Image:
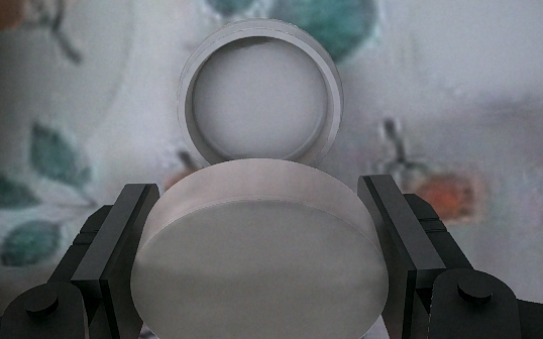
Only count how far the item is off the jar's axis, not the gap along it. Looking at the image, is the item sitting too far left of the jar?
No
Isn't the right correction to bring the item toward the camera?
Yes
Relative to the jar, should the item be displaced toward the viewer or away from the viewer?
Toward the viewer
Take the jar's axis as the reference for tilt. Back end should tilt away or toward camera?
toward
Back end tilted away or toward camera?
away
